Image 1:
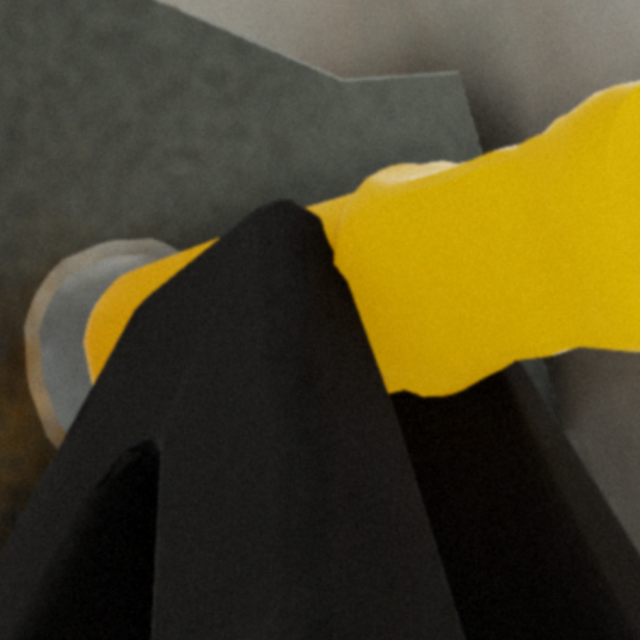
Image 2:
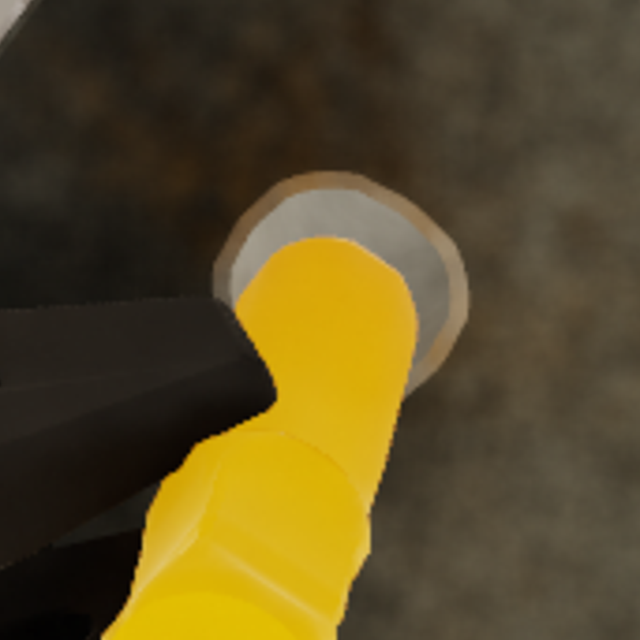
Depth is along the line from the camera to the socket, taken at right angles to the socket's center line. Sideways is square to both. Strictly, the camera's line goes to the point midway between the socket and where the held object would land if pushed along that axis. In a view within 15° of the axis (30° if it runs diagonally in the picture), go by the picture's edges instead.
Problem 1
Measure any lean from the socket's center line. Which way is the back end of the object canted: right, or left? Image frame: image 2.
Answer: It's canted right.
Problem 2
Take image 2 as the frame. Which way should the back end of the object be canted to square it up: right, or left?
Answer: It should be canted left.
